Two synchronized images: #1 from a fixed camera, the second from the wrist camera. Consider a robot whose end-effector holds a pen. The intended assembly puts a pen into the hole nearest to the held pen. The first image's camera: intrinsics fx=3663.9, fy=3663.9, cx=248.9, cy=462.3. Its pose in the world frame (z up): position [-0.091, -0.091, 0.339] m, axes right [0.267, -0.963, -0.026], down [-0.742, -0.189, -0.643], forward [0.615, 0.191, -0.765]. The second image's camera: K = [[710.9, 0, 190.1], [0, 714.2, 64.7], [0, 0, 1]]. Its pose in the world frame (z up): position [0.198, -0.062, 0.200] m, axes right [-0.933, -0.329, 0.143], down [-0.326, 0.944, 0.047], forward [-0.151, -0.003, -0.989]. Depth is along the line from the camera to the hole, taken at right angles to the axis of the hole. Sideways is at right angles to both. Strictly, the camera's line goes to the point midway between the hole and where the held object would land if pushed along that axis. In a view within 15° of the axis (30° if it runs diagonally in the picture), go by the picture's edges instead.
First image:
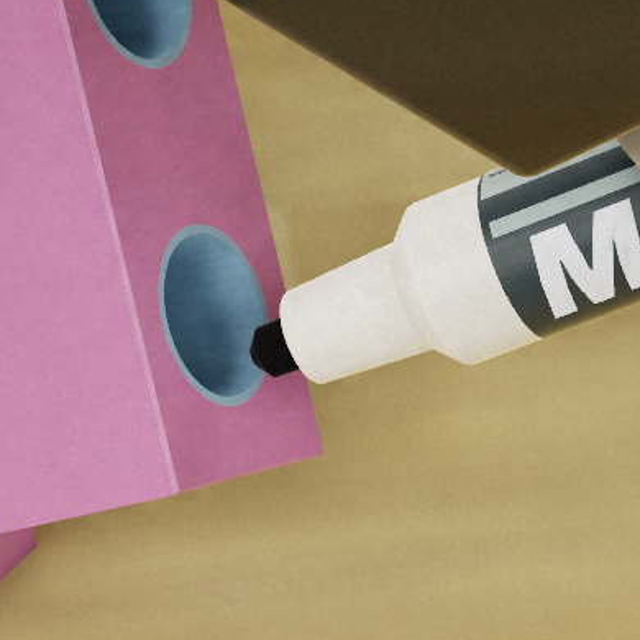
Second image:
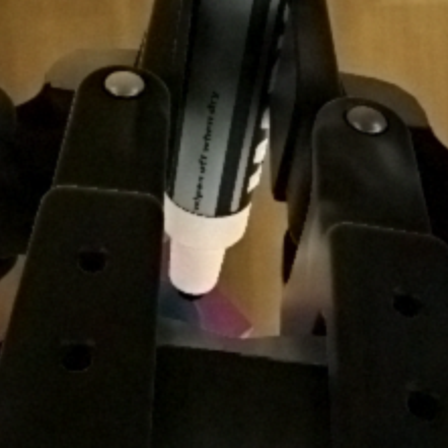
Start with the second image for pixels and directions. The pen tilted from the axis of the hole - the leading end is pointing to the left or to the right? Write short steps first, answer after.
Leading end at [189, 294]
50 mm back along its center line: [221, 107]
If it were straight, that would be at [285, 130]
The difference has a component of 66.4 px to the left
At about 5.42 px/mm, that's 66.4 / 5.42 = 12.3 mm
Its back end leans asin(12.3 / 50) = 14° that way, so its leading end points to the right
So: Right

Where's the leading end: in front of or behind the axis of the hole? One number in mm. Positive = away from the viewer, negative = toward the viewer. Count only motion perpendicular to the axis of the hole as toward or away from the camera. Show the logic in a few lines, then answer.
The second image: leading end at [189, 294], hole at [162, 314]
The first image: leading end at [255, 356], hole at [215, 314]
Let g be the gap along the axis, d the offset away from the second image's camera, and s the offset to the right in the second image
s ≈ 3.2 mm
In the second image it looks 6.5 mm out along the axis: 0.65 g + 0.76 d - 0.01 s = 6.5
In the first image it looks 5.4 mm across the axis (down is positive): 0.95 d + 0.32 s = 5.4
Solving: g = 4.7 mm, d = 4.6 mm
So: 4.6
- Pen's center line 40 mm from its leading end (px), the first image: [593, 226]
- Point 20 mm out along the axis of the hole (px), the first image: [367, 275]
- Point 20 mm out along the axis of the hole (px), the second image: [194, 256]
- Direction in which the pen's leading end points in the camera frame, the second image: [-0.12, 0.86, 0.50]
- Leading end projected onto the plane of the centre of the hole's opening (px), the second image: [182, 307]
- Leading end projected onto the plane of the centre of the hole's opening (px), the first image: [220, 365]
